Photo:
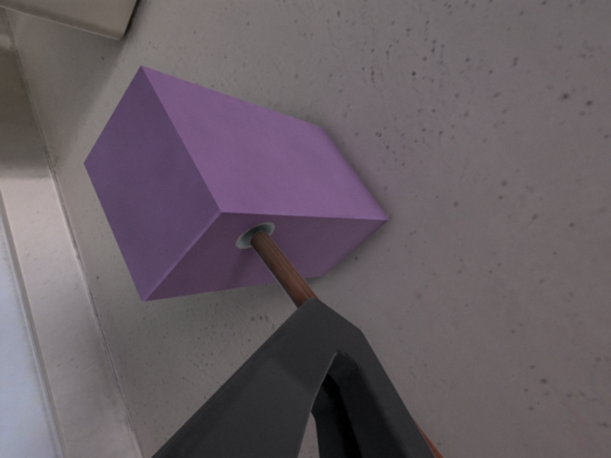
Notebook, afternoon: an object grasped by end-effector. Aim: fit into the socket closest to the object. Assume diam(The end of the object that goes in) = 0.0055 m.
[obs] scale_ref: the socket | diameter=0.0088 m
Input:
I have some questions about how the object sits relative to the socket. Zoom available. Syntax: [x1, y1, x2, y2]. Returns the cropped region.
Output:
[230, 200, 330, 300]
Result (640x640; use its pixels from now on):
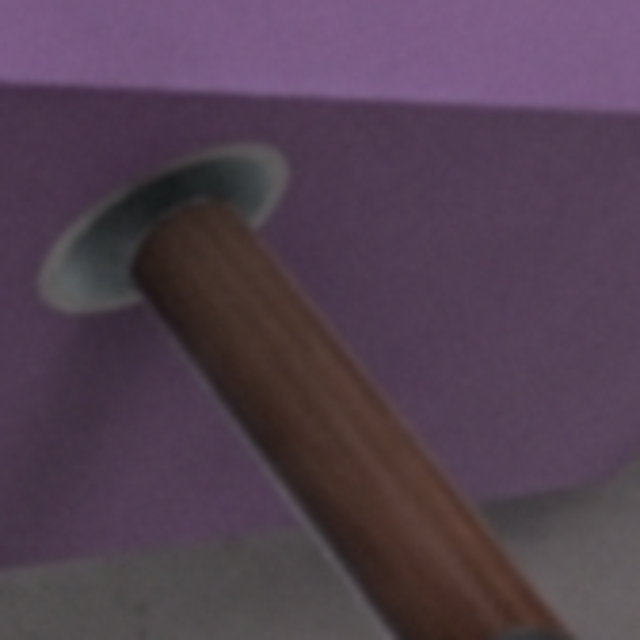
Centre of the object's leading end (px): [172, 230]
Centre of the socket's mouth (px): [165, 229]
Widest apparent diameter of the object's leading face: 131 px
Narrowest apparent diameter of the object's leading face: 49 px
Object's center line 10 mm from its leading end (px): [329, 438]
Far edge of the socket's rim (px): [189, 270]
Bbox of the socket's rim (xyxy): [57, 156, 270, 300]
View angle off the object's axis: 68°
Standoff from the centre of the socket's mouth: 0.05 cm
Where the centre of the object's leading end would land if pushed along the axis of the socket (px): [165, 219]
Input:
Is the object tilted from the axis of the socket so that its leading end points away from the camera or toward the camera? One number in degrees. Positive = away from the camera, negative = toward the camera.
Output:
-2
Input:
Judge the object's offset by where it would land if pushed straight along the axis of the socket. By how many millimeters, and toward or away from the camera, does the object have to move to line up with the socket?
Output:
0.8 mm away from the camera.
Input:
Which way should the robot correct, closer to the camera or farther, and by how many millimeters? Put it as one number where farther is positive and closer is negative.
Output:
+0.8 mm
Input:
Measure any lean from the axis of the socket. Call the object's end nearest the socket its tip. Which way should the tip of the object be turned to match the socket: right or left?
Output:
Right
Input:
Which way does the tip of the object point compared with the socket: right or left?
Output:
Left
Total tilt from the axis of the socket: 7°
